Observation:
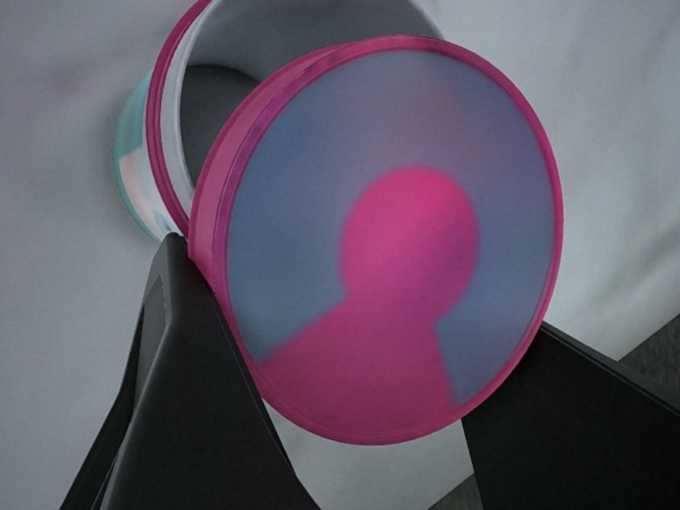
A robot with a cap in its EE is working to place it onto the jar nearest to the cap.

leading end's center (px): (378, 240)
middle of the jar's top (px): (342, 130)
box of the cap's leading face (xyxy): [188, 41, 521, 421]
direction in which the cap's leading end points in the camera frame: [-0.45, -0.16, 0.88]
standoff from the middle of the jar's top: 10.4 mm
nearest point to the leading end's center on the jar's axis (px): (368, 123)
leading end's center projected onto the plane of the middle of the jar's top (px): (351, 238)
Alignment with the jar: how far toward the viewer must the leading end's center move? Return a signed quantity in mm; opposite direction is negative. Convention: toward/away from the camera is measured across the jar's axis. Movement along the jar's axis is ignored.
0.1
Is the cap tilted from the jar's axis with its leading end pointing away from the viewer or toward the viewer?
away
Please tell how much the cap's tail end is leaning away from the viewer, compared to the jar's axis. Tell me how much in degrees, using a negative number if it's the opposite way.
-2
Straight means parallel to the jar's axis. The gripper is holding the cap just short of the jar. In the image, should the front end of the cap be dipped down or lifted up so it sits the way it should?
down
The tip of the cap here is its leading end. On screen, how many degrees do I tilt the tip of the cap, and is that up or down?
5°, down
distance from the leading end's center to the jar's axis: 22.4 mm
